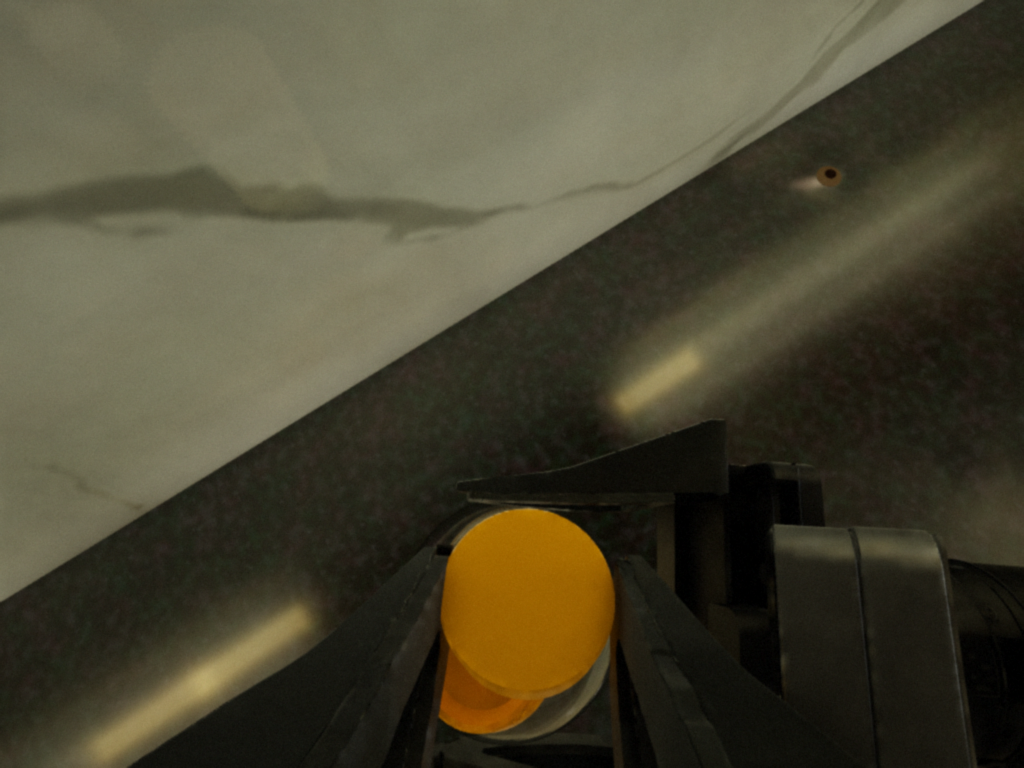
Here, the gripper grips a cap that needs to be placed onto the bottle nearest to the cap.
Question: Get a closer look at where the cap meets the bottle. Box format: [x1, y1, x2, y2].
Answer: [320, 358, 730, 768]
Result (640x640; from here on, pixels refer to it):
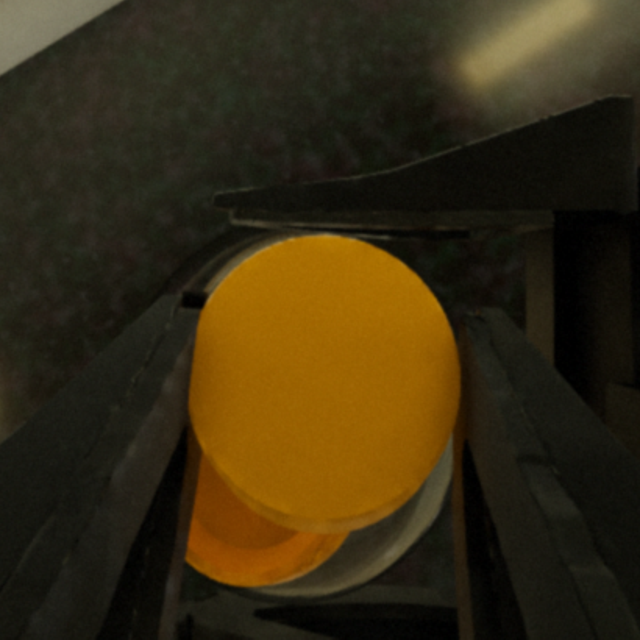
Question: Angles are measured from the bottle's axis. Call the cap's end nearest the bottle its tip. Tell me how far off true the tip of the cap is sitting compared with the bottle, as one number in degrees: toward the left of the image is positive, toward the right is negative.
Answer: 2°
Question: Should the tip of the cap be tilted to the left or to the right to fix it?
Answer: The tip should be tilted to the right.
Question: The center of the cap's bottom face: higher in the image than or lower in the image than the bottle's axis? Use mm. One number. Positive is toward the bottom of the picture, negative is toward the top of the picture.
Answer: -12
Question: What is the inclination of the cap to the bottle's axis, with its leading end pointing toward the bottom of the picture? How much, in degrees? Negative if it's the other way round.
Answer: 16
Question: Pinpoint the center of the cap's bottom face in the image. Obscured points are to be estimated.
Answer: (322, 388)
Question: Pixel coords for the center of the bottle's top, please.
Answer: (247, 477)
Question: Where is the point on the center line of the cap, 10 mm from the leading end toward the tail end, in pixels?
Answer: (322, 370)
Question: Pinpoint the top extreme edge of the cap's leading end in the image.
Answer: (322, 265)
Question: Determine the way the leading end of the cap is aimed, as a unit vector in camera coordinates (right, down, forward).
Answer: [0.03, 0.54, 0.84]
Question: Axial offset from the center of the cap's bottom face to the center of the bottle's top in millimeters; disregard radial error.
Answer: Hard to tell when looking along the axis: roughly 7 to 21 mm. A look from the side would settle it.
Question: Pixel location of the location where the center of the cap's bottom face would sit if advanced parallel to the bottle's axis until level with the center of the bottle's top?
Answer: (327, 376)
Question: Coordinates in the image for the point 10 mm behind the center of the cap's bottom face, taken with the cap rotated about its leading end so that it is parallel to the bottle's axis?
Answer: (319, 399)
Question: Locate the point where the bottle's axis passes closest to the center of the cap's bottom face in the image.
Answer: (231, 505)
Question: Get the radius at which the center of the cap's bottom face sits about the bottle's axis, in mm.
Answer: 16
